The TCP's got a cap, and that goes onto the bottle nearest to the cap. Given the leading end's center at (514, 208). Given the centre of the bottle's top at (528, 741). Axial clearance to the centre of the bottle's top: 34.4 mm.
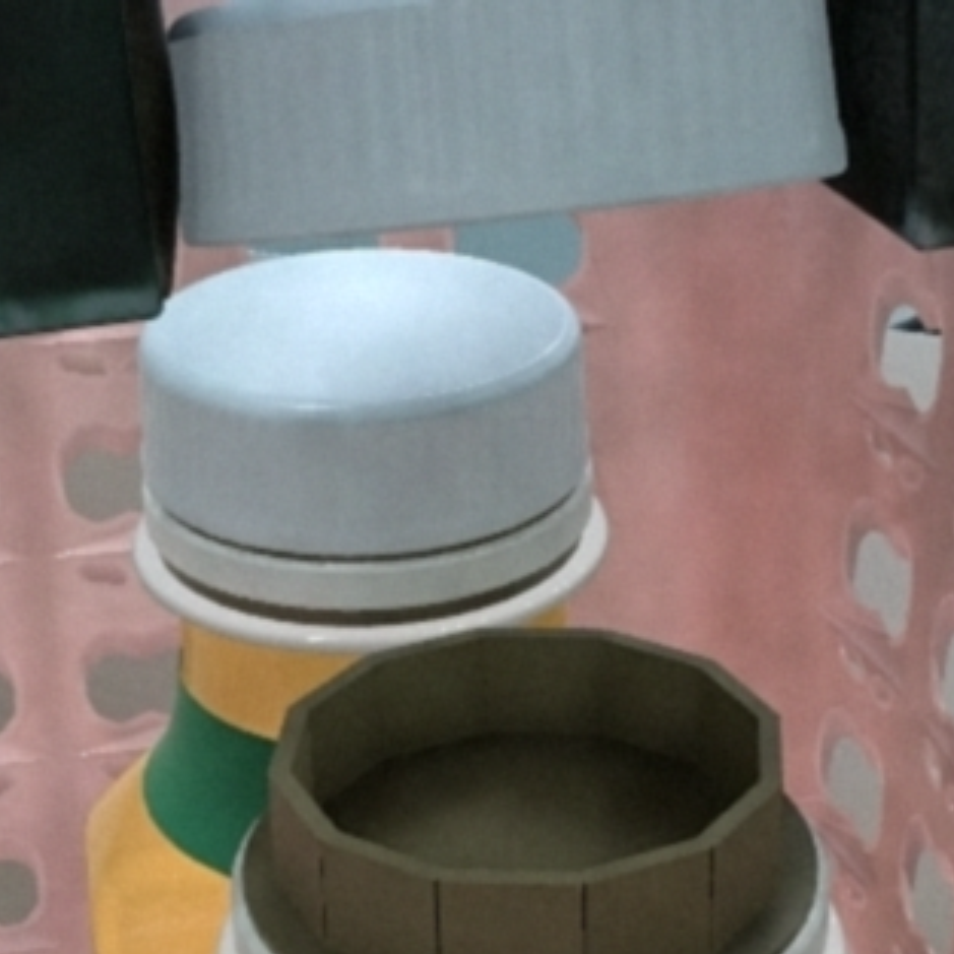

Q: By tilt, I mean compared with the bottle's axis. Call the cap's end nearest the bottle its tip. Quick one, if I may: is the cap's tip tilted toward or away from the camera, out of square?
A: Toward
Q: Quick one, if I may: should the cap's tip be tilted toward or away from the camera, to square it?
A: Away
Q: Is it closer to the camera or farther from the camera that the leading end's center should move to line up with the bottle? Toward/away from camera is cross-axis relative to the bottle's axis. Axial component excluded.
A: Closer
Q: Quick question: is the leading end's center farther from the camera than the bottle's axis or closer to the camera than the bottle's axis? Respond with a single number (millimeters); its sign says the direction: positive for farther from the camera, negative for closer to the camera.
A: 3.4
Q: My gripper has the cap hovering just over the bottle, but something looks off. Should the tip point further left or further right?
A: Further left.
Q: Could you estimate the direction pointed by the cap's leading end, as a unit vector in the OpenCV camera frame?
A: [0.11, 0.97, 0.21]
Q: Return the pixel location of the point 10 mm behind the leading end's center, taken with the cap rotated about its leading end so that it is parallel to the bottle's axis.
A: (512, 39)
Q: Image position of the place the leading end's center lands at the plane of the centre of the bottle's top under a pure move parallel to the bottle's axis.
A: (523, 715)
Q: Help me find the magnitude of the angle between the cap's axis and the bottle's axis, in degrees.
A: 17.8°
